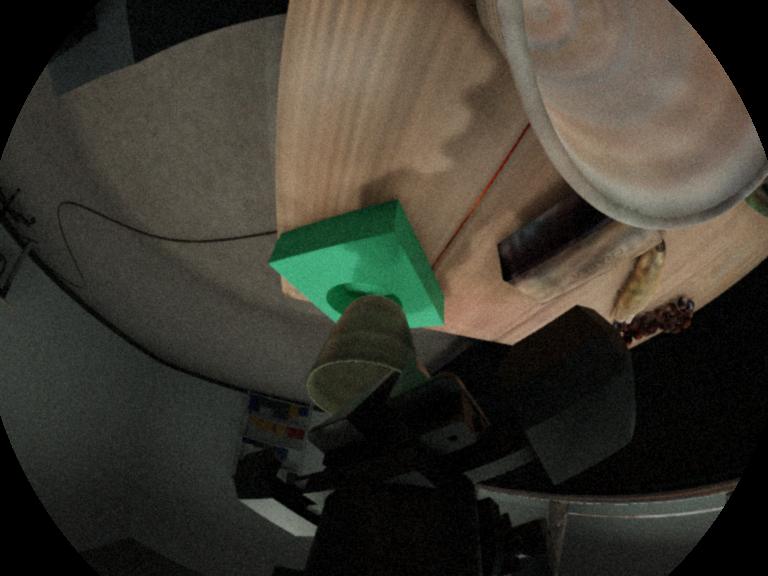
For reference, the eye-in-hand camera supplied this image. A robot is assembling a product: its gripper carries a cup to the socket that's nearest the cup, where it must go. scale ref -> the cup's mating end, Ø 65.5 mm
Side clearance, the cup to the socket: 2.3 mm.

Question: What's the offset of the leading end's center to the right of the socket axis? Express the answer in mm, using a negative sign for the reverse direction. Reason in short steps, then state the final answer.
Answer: Leading end at [375, 318], socket at [364, 304]
Gap along the axis ≈ 12.9 mm
Pushed straight in, it lands at [377, 305]
Its miss has a component of 13.2 px right
Scale that way ≈ 1.11 px/mm
Offset = 13.2 / 1.11 = 11.9 mm
So: +11.9

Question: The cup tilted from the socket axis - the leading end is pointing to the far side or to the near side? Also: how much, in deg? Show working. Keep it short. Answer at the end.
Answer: If it were straight, the cup would be seen about 64° from end-on
It's seen about 42° from end-on
Its back end leans 64 - 42 = 22° to the near side, so its leading end points to the far side
So: 22 degrees to the far side
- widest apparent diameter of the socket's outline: 77 px
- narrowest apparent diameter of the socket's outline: 37 px
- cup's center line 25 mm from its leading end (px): [372, 338]
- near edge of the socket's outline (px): [366, 283]
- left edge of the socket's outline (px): [326, 298]
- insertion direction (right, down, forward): [0.12, -0.84, 0.54]
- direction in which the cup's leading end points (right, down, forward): [0.07, -0.57, 0.82]
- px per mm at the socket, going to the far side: 0.5
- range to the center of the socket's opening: 25.2 cm
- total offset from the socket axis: 12.0 mm
